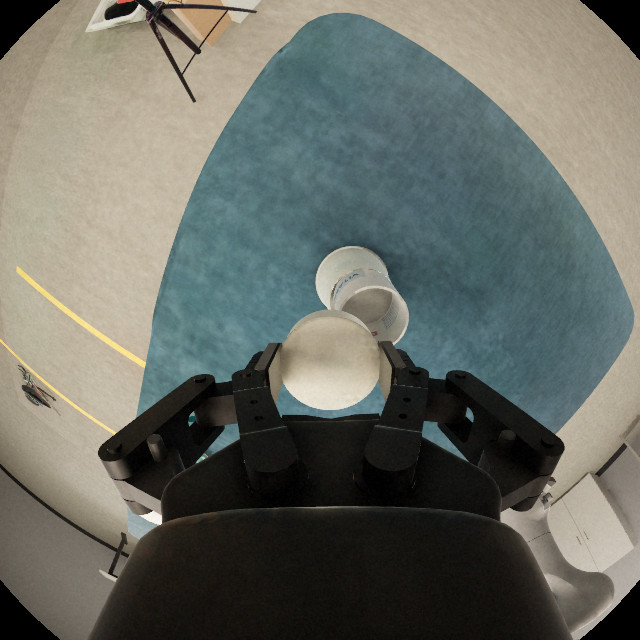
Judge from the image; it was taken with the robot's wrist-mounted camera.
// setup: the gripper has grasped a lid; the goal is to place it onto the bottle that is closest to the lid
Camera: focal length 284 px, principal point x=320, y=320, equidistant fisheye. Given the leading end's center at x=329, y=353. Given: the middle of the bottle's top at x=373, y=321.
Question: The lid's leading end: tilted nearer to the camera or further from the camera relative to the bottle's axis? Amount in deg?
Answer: Further, 9 deg
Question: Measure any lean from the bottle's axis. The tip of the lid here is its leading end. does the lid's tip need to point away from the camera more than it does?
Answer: no
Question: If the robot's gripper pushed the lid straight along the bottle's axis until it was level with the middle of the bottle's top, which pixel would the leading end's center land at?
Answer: x=329, y=334
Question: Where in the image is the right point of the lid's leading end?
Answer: x=374, y=343
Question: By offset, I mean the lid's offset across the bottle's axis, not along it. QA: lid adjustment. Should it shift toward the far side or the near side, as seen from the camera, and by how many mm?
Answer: Near side, 2.6 mm
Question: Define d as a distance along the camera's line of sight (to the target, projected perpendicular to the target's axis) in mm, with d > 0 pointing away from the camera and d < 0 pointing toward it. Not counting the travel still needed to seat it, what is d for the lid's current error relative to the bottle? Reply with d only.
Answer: 2.6
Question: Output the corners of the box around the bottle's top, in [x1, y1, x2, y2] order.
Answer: [336, 285, 408, 353]
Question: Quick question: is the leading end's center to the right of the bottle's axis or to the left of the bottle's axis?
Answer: Left
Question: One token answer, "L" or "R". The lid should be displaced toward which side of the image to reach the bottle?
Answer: R
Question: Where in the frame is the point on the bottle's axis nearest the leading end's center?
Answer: x=380, y=338
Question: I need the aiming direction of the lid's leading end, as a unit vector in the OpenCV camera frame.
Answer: [0.03, -0.27, 0.96]
